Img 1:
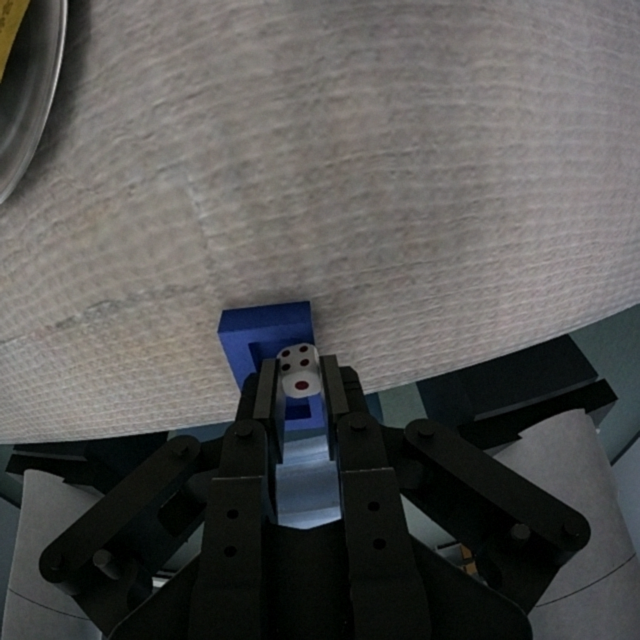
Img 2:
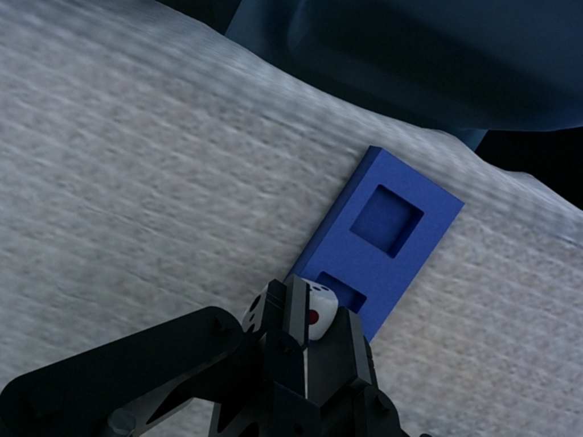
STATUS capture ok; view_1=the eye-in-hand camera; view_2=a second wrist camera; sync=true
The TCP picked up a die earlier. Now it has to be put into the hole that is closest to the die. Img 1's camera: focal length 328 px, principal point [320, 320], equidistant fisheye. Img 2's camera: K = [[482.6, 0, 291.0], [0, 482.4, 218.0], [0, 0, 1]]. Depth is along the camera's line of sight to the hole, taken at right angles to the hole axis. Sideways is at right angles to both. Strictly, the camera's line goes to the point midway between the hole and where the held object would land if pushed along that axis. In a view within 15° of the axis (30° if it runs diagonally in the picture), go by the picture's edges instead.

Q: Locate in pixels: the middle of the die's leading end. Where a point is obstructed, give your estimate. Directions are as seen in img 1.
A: [300, 357]
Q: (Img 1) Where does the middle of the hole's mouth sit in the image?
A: [276, 358]
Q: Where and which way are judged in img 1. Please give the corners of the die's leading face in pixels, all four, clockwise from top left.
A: [276, 349], [312, 339], [322, 364], [288, 373]
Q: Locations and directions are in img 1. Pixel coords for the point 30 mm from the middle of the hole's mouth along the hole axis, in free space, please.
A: [275, 413]
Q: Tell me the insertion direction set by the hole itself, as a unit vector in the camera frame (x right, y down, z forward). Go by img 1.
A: [-0.08, -0.63, 0.77]
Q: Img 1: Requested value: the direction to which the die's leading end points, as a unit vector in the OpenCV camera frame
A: [-0.09, -0.62, 0.78]
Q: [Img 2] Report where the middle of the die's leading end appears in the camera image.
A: [305, 300]
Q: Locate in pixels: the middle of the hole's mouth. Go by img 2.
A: [330, 306]
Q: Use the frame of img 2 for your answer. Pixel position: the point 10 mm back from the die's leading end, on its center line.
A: [308, 310]
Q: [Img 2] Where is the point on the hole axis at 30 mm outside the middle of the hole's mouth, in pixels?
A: [346, 341]
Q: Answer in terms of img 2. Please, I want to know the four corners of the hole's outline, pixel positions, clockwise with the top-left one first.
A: [322, 270], [368, 297], [337, 342], [291, 316]
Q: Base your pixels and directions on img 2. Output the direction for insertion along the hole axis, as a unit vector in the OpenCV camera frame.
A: [-0.10, -0.20, 0.97]
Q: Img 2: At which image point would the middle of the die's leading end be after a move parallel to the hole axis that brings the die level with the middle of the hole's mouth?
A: [304, 297]
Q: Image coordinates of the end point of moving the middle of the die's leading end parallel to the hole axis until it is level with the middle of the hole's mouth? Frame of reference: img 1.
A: [299, 352]
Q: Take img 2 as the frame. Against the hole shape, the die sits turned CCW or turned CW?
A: CCW
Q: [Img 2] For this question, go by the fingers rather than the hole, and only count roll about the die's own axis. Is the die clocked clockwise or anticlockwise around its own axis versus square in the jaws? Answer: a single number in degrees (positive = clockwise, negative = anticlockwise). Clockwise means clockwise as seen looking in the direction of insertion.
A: -13
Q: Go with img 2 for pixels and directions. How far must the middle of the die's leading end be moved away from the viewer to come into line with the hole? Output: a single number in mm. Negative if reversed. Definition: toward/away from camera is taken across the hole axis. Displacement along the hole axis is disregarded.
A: 7.6
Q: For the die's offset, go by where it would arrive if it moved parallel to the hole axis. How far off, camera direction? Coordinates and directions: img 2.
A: 7.6 mm too close to the camera.
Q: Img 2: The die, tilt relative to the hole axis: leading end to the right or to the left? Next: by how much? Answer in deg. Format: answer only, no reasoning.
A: 1° right
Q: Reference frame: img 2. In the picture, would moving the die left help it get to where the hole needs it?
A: No
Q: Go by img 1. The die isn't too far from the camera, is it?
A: No, it isn't.
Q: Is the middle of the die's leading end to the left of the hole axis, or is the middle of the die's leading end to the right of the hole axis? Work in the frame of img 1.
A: right
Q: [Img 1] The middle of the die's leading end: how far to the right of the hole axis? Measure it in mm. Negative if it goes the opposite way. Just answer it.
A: 10.3
